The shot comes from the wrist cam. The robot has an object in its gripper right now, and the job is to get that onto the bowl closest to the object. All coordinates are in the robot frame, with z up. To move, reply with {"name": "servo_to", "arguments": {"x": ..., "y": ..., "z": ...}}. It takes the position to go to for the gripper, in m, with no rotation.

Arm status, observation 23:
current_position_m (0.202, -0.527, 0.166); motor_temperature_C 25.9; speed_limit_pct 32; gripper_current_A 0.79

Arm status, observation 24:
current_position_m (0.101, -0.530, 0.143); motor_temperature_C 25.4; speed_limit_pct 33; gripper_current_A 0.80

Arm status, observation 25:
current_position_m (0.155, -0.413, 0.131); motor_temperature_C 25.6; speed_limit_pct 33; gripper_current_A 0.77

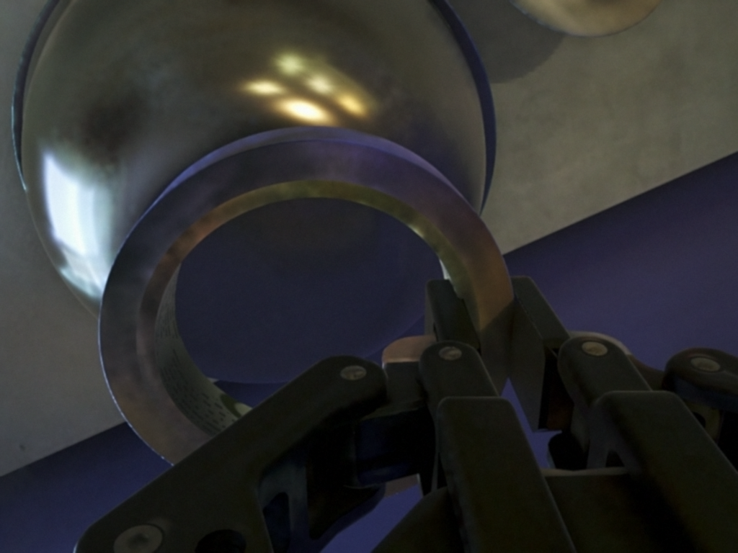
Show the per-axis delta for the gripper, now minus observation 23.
(-0.047, 0.114, -0.035)

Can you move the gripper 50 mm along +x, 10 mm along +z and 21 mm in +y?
{"name": "servo_to", "arguments": {"x": 0.205, "y": -0.392, "z": 0.141}}

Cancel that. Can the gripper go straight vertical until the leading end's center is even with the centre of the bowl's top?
{"name": "servo_to", "arguments": {"x": 0.155, "y": -0.413, "z": 0.087}}
